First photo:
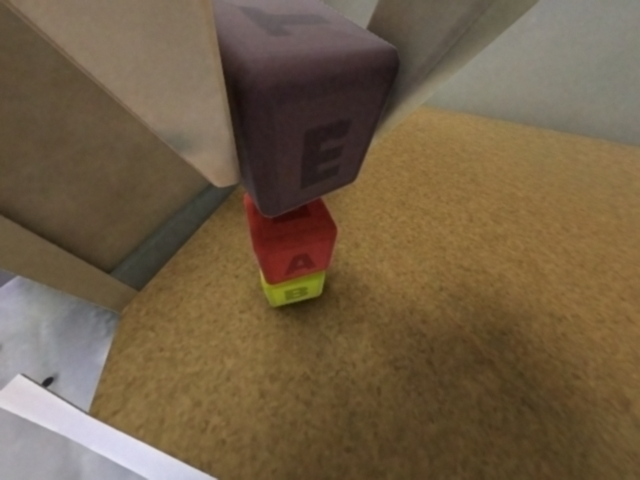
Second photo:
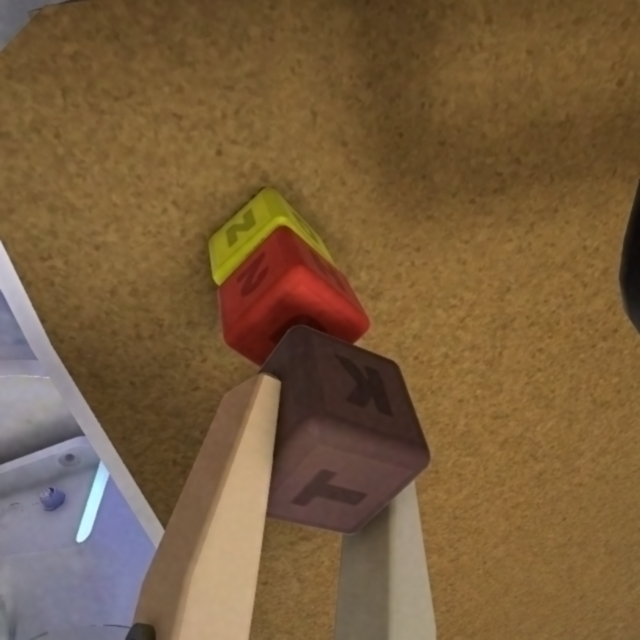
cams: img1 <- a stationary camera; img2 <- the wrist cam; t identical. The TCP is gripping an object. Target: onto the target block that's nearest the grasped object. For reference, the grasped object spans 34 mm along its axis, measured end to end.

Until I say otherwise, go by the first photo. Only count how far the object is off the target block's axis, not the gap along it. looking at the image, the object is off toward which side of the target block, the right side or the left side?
the right side
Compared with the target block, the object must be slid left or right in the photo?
Left
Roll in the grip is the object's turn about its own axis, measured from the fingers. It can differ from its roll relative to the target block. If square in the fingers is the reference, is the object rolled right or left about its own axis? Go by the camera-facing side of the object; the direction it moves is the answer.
Right
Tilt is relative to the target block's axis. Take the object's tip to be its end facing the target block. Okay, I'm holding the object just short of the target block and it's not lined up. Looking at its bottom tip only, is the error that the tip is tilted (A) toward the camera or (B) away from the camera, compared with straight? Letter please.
B
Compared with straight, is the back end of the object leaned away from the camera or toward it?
Toward the camera
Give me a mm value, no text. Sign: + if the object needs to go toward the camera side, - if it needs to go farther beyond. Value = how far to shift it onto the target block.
-1
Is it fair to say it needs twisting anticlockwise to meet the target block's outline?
No
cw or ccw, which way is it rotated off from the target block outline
ccw
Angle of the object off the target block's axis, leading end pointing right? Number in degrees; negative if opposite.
-3
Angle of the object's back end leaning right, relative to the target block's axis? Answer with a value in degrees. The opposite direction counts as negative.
3
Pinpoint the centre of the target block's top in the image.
(288, 208)
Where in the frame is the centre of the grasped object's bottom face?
(289, 168)
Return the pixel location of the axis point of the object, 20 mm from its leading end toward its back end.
(288, 103)
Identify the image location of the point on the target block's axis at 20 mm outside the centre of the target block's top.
(284, 165)
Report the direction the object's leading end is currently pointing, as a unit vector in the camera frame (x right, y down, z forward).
[-0.13, 0.48, 0.86]
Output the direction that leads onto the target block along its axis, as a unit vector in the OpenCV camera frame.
[-0.07, 0.59, 0.80]
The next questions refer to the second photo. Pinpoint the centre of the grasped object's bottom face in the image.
(315, 381)
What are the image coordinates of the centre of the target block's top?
(300, 336)
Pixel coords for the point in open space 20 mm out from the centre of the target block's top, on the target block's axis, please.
(315, 377)
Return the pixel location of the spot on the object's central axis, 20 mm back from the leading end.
(326, 439)
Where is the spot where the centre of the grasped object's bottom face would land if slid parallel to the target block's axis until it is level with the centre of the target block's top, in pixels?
(301, 340)
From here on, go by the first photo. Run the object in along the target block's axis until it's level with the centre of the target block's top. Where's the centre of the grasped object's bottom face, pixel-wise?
(291, 209)
